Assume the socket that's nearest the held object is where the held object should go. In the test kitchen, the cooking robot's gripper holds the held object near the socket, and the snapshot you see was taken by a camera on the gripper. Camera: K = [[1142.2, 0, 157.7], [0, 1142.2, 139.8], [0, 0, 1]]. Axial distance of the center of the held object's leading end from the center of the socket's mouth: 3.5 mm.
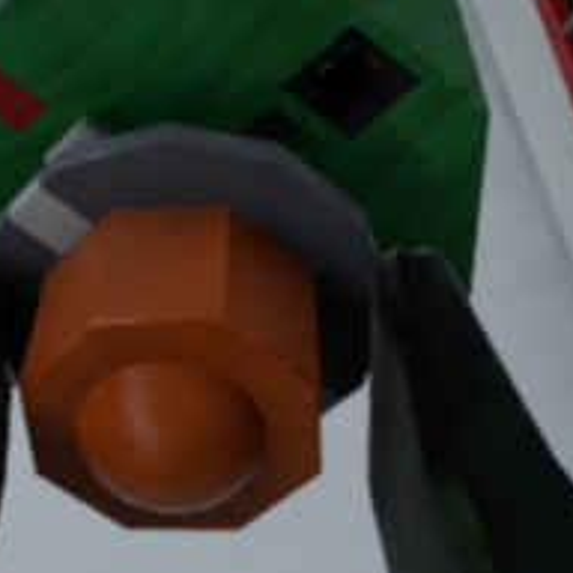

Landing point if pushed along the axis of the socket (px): (191, 198)
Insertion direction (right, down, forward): [0.05, -0.61, 0.79]
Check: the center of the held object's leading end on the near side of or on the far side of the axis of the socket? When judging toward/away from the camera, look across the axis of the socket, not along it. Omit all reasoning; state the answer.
Near side
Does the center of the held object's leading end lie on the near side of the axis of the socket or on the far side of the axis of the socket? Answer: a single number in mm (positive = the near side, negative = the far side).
3.3
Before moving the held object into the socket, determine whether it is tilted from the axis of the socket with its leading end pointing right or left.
Right
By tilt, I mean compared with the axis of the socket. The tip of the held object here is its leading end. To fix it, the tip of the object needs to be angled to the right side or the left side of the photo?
It needs to be angled to the left side.
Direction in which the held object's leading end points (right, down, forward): [0.08, -0.53, 0.84]
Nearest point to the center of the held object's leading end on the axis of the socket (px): (188, 240)
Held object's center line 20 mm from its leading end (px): (179, 340)
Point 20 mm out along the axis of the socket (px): (183, 350)
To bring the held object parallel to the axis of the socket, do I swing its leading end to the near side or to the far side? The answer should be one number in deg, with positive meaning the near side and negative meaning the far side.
5
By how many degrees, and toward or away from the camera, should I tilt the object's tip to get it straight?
5 degrees, toward the camera.
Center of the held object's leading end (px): (190, 218)
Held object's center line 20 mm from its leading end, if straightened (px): (184, 354)
